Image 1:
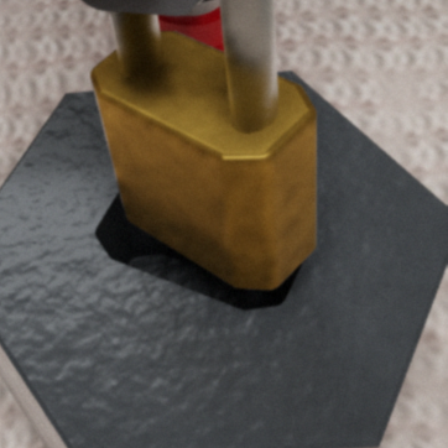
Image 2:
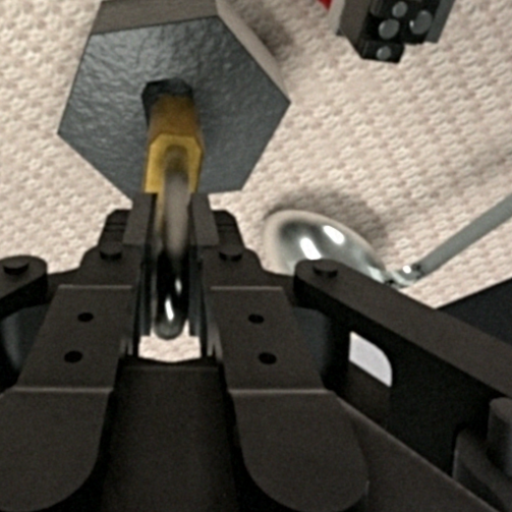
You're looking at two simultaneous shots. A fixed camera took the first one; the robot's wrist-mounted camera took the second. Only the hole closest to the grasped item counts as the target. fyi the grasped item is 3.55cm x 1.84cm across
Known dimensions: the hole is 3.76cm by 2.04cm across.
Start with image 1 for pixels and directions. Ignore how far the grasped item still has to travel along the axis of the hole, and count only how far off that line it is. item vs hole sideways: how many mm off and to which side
2.7 mm, right
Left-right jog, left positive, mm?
2.7 mm
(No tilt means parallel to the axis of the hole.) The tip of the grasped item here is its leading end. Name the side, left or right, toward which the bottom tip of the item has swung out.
right
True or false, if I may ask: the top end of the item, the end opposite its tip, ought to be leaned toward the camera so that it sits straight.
True
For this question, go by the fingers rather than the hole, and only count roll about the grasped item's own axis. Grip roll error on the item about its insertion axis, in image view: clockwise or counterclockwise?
clockwise
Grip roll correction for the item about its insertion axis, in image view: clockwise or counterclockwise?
counterclockwise
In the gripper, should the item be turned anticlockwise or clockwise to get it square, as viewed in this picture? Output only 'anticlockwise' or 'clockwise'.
anticlockwise
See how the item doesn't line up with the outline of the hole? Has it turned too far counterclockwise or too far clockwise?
clockwise
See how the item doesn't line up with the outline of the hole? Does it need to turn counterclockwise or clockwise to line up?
counterclockwise
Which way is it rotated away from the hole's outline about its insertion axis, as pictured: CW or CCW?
CW
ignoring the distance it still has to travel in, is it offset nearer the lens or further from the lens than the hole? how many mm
nearer the lens, 1.5 mm
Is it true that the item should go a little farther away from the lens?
Yes
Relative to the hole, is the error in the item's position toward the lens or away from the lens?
Toward the lens
